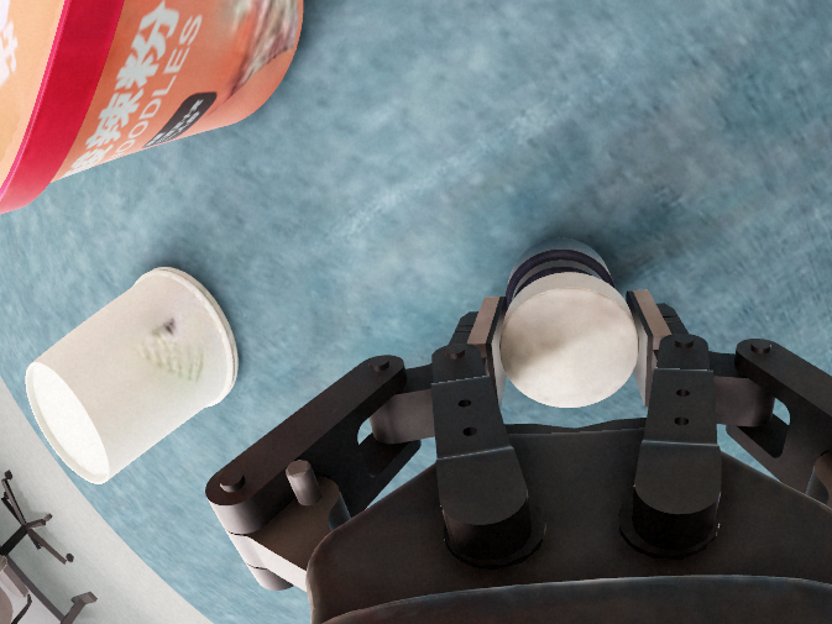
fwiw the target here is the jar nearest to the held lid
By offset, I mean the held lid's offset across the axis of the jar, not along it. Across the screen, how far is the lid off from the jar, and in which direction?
1.5 mm to the right

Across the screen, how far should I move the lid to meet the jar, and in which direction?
1.5 mm to the left

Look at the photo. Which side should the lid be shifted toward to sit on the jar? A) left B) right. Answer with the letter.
A

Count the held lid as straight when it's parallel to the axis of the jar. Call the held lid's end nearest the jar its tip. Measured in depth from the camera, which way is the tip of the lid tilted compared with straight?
Toward the camera
